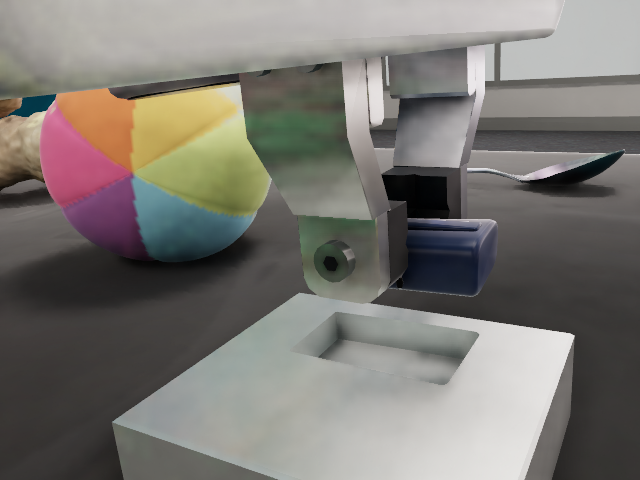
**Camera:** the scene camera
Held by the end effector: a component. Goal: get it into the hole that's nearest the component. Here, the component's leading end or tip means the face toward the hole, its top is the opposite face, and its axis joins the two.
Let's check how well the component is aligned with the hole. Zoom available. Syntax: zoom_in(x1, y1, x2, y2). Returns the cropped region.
zoom_in(190, 130, 540, 480)
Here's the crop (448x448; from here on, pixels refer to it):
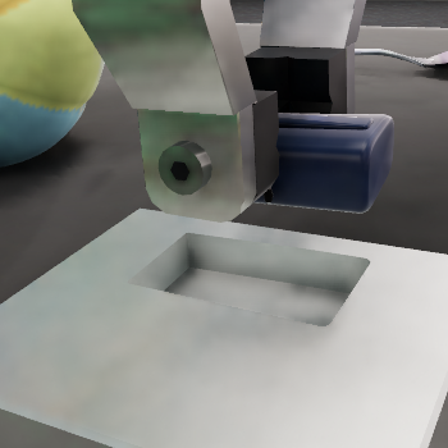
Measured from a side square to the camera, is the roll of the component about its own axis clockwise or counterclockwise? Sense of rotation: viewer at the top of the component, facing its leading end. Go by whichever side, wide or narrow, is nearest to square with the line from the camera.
clockwise
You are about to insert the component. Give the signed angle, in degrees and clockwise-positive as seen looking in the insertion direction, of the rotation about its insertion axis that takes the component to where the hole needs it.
+4.2°
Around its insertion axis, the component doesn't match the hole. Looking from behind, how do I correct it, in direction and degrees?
Clockwise by 4.2°
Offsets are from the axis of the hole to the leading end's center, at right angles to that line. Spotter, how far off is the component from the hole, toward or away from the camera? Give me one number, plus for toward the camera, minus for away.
-2.4 mm
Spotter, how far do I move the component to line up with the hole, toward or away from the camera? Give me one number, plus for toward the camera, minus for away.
+2.4 mm
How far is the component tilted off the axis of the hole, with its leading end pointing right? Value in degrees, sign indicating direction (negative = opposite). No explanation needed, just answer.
-0.3
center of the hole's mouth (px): x=248, y=271
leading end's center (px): x=276, y=186
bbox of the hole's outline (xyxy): [123, 229, 373, 327]
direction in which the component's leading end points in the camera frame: [0.07, 0.95, 0.29]
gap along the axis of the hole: 16.1 mm
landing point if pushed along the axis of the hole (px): x=279, y=265
